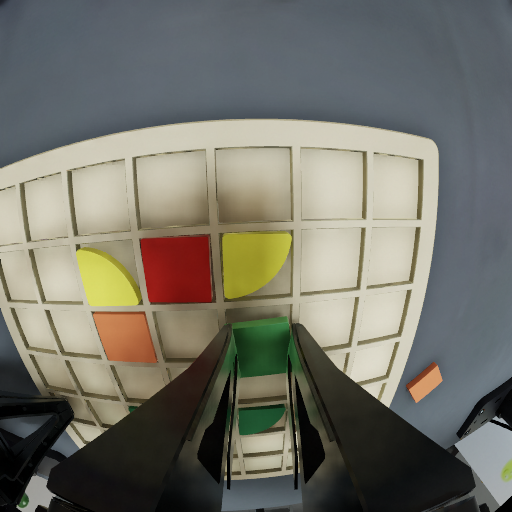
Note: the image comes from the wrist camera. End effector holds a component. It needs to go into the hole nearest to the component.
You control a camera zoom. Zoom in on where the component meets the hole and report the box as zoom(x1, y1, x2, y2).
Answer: zoom(210, 280, 320, 390)
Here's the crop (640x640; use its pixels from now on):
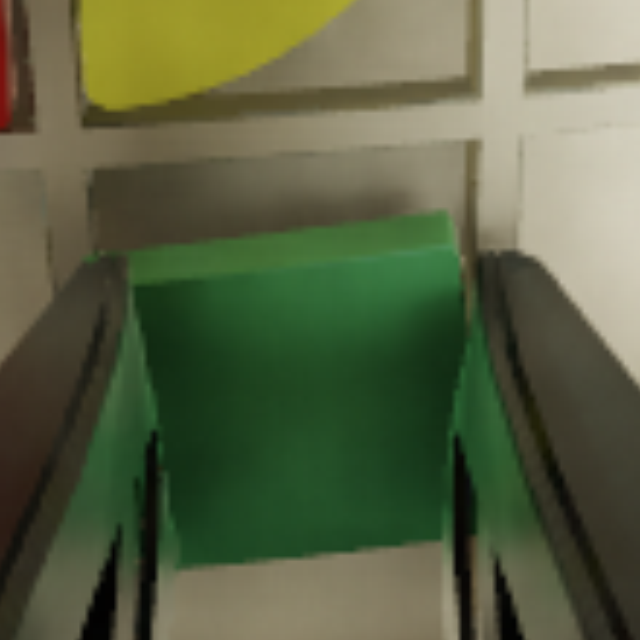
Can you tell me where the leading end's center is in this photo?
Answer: (290, 383)
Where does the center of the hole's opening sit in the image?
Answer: (289, 319)
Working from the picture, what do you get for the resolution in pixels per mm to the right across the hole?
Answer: 14.1
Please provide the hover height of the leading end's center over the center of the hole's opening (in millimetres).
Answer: 3
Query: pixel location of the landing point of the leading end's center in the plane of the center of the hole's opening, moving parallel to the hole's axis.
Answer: (285, 356)
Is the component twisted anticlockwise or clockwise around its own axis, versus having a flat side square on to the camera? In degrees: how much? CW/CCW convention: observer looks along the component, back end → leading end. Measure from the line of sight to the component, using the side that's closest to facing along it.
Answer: 8.9° anticlockwise
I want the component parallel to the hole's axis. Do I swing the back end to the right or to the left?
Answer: right
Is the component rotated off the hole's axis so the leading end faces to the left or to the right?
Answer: right
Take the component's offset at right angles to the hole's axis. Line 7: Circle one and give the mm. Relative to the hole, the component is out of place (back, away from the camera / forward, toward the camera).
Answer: Back, away from the camera, 3 mm
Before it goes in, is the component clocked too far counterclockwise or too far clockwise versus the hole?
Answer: counterclockwise
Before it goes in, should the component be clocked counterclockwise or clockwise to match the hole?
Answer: clockwise
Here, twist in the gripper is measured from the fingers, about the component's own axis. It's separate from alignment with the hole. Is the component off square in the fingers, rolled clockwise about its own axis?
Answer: no
